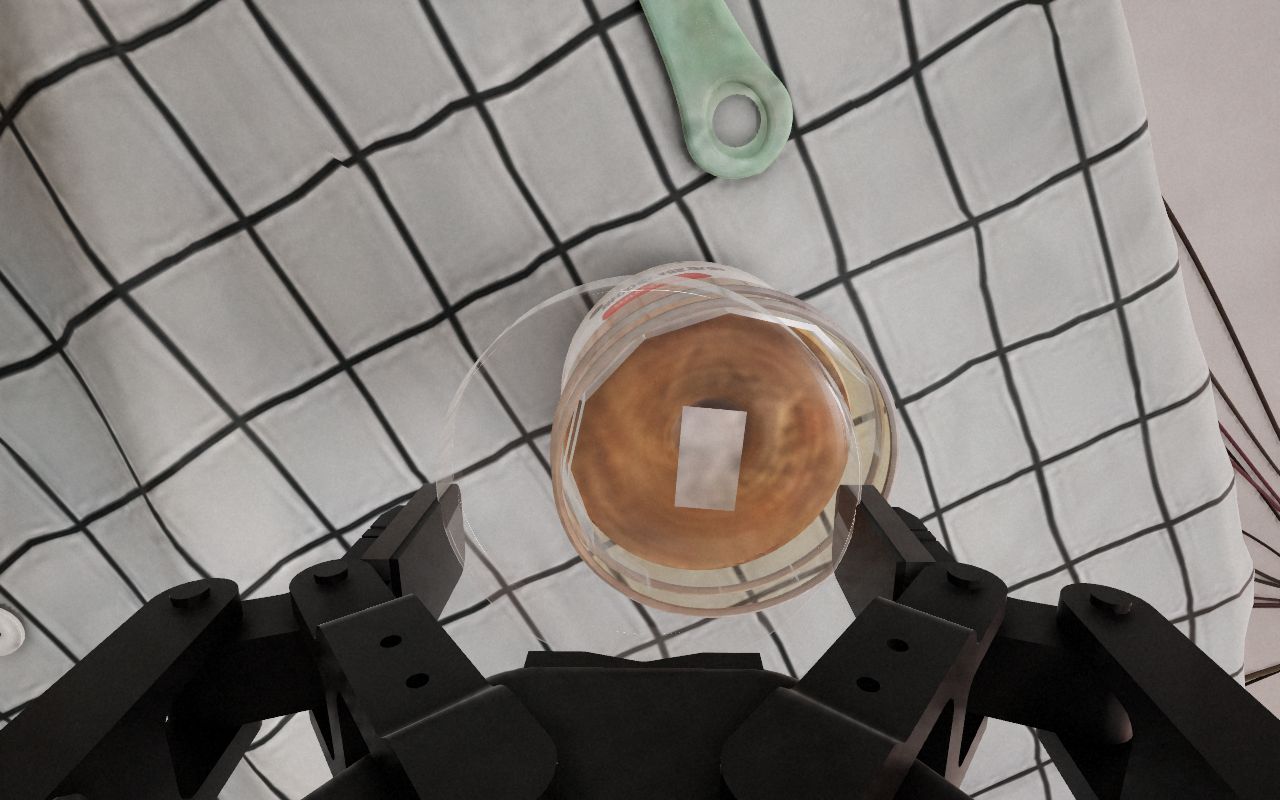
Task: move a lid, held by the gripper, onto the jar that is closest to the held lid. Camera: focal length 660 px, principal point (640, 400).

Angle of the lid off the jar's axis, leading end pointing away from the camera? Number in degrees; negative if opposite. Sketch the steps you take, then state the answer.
Leading end at (648, 472)
10 mm back along its center line: (647, 493)
If it were straight, that would be at (652, 494)
The difference has a component of 2.0 px toward the camera
At about 4.37 px/mm, that's 2.0 / 4.37 = 0.5 mm
Its back end leans asin(0.5 / 10) = 3° that way, so its leading end points away from the camera
=> 3
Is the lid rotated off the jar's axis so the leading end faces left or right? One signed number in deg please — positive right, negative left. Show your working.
Leading end at (648, 472)
10 mm back along its center line: (647, 493)
If it were straight, that would be at (652, 494)
The difference has a component of 4.9 px left
At about 4.92 px/mm, that's 4.9 / 4.92 = 1.0 mm
Its back end leans asin(1.0 / 10) = 6° that way, so its leading end points right
=> 6
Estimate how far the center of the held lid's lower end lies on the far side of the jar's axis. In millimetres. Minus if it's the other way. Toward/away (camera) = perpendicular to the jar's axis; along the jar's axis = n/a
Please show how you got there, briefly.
Leading end at (648, 472), jar at (729, 473)
Gap along the axis ≈ 9.1 mm
Pushed straight on, it lands at (644, 454)
Its miss has a component of 45.7 px toward the camera
Scale that way ≈ 3.84 px/mm
Offset = 45.7 / 3.84 = 11.9 mm
=> -11.9
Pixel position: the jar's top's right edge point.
(899, 413)
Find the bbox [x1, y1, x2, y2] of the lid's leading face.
[451, 274, 846, 634]
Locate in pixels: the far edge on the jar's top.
(774, 609)
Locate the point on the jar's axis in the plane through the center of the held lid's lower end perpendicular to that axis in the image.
(738, 491)
